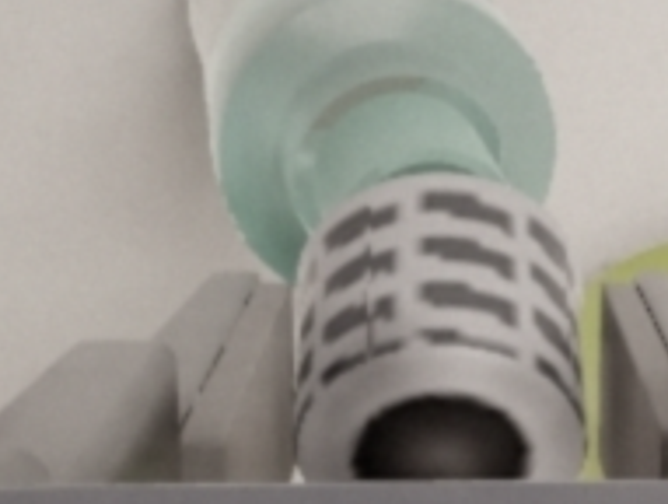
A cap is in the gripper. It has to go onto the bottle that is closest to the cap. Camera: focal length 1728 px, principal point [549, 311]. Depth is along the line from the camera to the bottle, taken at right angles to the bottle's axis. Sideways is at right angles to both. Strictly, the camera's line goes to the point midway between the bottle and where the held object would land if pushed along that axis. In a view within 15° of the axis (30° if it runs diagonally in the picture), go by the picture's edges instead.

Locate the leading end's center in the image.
[439, 288]

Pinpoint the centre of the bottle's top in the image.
[429, 242]

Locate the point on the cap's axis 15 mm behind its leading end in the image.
[441, 393]

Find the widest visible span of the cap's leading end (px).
284

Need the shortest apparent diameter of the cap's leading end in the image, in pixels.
220

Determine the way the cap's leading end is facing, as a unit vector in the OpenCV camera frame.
[-0.05, -0.64, 0.77]

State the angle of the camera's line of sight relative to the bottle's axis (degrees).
22

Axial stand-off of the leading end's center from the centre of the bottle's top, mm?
12 mm

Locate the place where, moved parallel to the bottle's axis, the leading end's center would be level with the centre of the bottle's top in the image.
[421, 245]

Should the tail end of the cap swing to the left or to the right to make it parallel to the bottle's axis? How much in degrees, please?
14° right

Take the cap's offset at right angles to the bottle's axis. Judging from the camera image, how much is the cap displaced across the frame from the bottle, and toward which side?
1 mm toward the left

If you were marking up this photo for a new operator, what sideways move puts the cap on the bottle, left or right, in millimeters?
Right, 1 mm

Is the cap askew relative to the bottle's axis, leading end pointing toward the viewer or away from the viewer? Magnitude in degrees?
13° toward

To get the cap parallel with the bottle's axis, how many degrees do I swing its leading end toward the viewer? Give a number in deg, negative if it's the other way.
-13

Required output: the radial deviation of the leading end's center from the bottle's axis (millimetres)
1

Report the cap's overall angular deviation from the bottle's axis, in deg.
19
